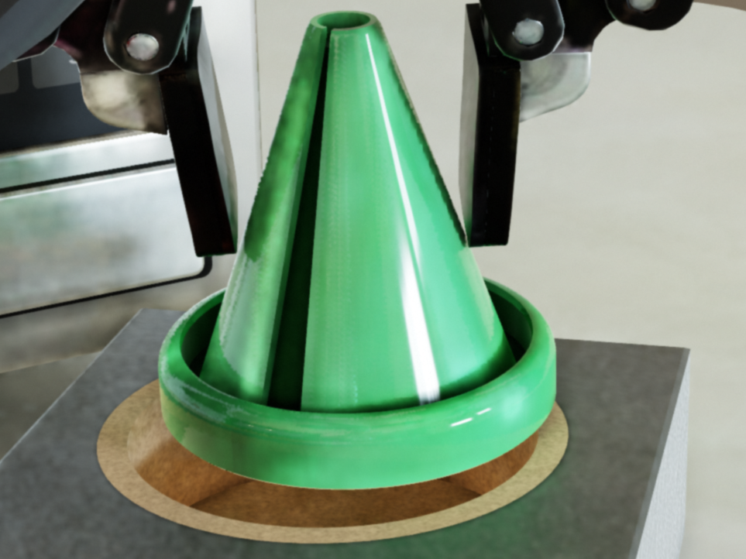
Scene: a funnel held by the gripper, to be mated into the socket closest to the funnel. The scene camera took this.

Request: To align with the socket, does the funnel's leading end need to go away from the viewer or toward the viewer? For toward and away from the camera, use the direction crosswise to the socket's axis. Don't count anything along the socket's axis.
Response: Toward

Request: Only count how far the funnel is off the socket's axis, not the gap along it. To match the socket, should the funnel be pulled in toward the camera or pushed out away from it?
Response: Pulled in

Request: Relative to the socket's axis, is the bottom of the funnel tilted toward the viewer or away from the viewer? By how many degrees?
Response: Away, 3°

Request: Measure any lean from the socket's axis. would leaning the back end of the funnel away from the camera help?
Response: yes
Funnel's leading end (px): [359, 392]
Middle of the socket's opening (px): [334, 430]
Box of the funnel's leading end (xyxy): [162, 310, 555, 491]
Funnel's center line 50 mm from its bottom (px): [348, 128]
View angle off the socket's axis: 65°
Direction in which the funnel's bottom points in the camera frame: [0.02, 0.93, 0.38]
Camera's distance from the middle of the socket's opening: 36.8 cm
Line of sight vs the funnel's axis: 63°
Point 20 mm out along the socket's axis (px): [331, 323]
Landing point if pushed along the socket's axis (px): [359, 403]
